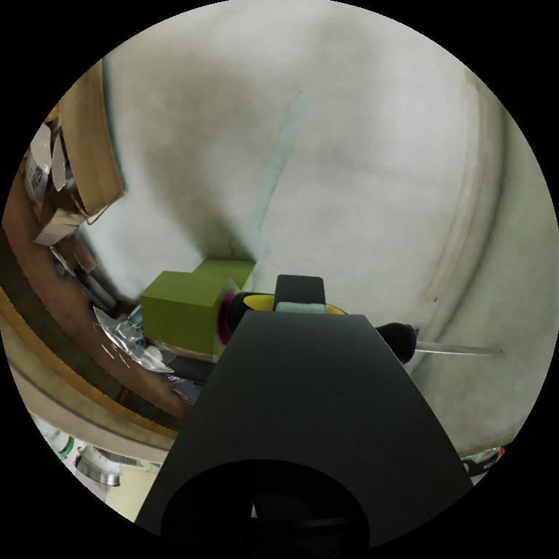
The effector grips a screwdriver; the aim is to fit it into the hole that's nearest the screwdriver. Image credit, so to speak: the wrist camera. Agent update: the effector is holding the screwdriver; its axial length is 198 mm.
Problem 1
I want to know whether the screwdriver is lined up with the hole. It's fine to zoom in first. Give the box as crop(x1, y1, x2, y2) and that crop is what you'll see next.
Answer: crop(160, 260, 280, 380)
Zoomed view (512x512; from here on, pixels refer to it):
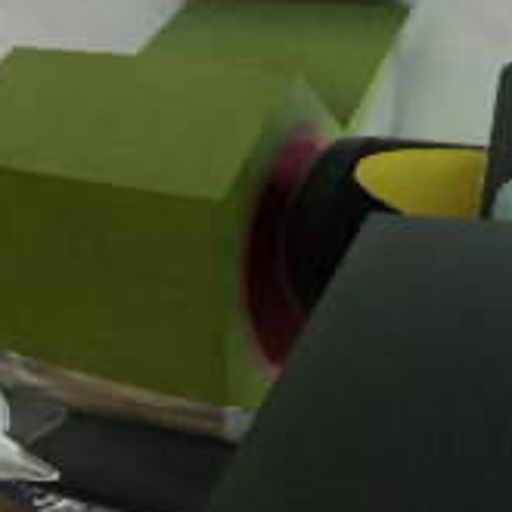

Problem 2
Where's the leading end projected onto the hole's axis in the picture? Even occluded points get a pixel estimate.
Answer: (307, 256)

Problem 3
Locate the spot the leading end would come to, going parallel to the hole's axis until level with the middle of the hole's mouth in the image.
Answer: (289, 220)

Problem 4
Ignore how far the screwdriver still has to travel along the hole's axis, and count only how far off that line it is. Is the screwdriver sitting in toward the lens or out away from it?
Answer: in

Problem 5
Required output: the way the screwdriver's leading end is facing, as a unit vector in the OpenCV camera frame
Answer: [-0.97, -0.19, 0.15]

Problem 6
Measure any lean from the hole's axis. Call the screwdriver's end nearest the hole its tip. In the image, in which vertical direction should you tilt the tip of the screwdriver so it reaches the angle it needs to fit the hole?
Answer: Down

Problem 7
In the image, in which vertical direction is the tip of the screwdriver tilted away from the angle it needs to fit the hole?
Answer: Up

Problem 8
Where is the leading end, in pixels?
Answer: (301, 222)

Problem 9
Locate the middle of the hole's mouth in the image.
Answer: (296, 254)

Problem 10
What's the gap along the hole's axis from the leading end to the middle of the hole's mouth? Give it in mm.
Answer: 1.6 mm
